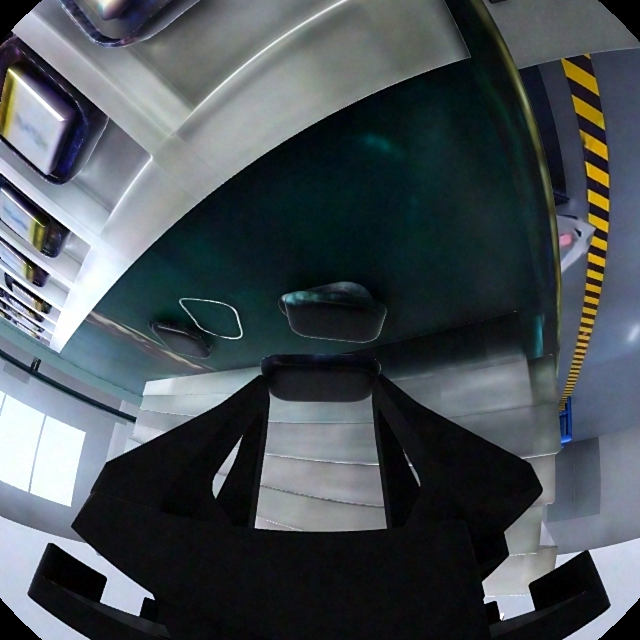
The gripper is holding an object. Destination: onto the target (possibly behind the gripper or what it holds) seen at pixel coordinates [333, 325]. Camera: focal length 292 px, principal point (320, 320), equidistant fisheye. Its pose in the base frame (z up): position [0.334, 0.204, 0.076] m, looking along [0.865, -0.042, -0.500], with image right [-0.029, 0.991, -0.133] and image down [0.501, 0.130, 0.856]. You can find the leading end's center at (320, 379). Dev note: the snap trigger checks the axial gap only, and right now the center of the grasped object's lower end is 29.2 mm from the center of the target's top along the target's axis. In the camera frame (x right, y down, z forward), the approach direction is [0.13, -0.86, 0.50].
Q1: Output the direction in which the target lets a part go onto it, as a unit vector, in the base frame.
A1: [0.00, 0.00, -1.00]
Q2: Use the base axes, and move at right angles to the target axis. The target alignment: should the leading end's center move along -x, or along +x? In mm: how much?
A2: 6.2 mm +x
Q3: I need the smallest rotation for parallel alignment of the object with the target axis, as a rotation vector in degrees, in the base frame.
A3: [6, 8, 0]
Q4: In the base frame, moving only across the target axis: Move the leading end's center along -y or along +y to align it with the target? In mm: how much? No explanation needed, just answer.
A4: 2.7 mm +y
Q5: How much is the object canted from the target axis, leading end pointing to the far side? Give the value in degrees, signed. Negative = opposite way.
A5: 8.3
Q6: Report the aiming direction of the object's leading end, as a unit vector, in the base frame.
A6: [0.14, -0.10, -0.98]
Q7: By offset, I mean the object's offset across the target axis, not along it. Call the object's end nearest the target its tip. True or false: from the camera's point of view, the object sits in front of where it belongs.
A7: True
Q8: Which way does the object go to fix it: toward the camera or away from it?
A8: Away from the camera, 6.2 mm.
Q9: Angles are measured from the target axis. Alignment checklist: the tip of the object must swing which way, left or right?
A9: right
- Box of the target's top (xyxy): [284, 299, 385, 345]
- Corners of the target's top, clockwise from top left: (284, 299), (385, 309), (374, 345), (293, 337)
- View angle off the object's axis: 63.3°
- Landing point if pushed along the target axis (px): (329, 317)
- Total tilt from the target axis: 10.1°
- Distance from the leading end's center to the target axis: 6.7 mm
